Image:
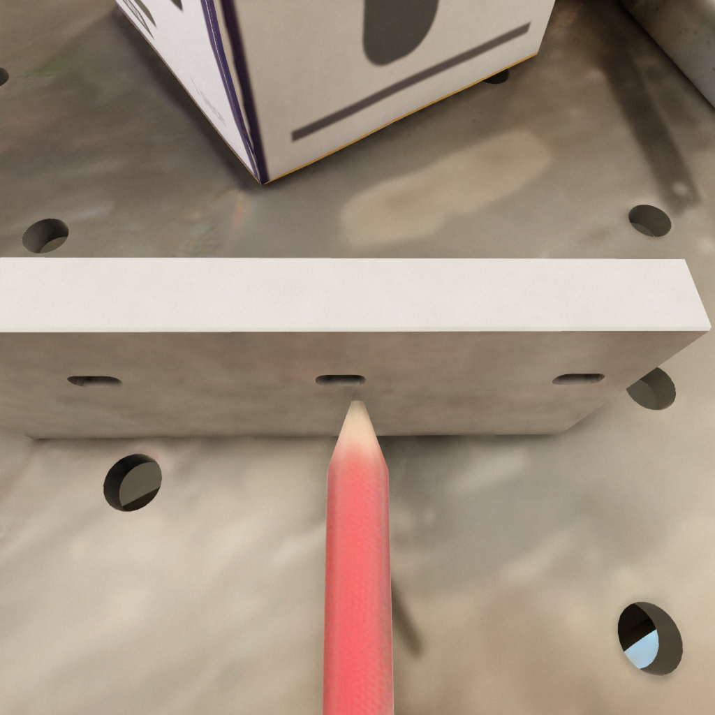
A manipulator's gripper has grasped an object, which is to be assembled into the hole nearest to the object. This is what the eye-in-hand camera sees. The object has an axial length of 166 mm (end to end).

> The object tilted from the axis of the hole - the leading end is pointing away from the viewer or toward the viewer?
toward

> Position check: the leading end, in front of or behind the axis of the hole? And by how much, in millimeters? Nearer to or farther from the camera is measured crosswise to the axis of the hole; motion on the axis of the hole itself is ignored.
behind, 4.6 mm

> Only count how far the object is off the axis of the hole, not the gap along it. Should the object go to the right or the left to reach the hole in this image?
The left

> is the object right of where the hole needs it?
yes

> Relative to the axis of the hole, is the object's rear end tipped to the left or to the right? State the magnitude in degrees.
left, 1°

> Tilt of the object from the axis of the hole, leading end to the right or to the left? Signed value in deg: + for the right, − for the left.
1

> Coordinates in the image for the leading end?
(357, 401)

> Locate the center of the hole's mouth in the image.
(340, 380)

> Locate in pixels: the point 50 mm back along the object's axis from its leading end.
(358, 665)

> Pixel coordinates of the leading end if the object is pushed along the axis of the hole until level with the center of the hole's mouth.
(357, 388)
